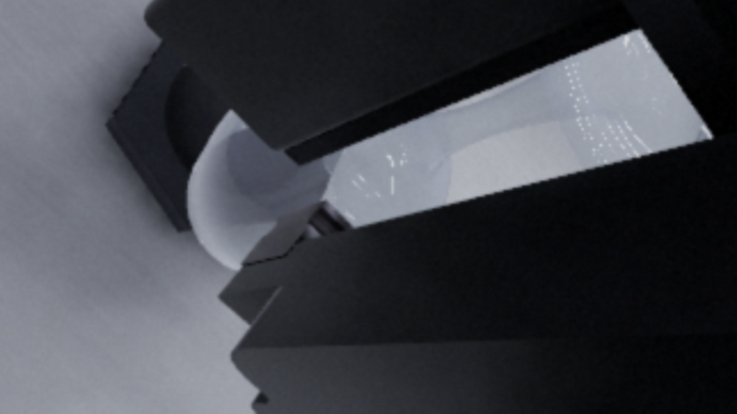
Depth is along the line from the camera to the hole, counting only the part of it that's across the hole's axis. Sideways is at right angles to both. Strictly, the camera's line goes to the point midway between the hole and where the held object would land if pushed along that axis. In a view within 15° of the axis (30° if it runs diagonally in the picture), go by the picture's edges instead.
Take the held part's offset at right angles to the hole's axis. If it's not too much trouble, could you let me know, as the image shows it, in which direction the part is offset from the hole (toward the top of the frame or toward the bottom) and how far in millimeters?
Toward the bottom of the frame, 32.8 mm
